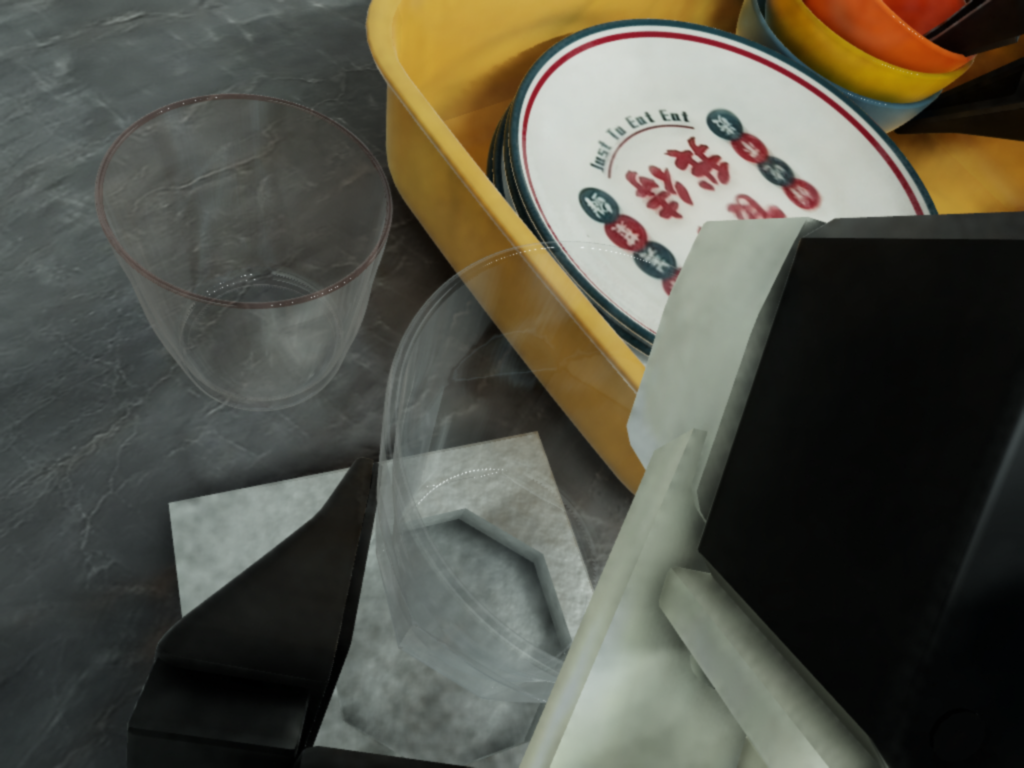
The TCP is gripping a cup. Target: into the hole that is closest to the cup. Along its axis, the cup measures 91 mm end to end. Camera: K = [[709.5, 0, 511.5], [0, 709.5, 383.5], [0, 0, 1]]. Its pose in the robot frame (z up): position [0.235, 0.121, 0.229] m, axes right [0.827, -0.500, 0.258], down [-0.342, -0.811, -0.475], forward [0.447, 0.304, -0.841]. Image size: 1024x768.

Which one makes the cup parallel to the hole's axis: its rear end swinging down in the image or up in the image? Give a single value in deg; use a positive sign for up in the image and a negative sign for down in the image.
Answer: -1
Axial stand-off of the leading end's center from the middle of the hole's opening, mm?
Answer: Can't tell exactly when looking along the axis: roughly 4 to 26 mm. A look from the side would settle it.
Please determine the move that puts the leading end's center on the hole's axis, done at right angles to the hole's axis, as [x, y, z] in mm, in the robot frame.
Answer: [-13.6, -7.1, 0.0]
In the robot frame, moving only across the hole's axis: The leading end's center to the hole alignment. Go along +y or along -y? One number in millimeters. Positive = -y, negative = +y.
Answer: 7
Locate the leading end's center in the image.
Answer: x=489, y=574
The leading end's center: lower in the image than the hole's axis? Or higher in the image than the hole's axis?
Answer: higher
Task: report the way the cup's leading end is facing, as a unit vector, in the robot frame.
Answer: [-0.04, 0.00, -1.00]
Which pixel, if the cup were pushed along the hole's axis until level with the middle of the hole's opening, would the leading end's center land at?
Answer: x=481, y=583
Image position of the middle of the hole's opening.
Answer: x=452, y=629
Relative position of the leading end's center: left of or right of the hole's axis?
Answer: right
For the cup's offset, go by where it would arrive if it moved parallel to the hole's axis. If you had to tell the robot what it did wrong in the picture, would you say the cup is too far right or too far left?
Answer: I'd say it's too far right.
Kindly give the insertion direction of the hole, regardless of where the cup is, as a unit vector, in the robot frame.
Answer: [0.00, 0.00, -1.00]
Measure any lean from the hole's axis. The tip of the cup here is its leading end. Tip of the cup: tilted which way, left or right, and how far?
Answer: 2° to the left
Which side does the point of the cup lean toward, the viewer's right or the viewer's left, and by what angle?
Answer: The viewer's left, 2°
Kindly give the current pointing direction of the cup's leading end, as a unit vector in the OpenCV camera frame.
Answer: [-0.29, 0.49, 0.82]
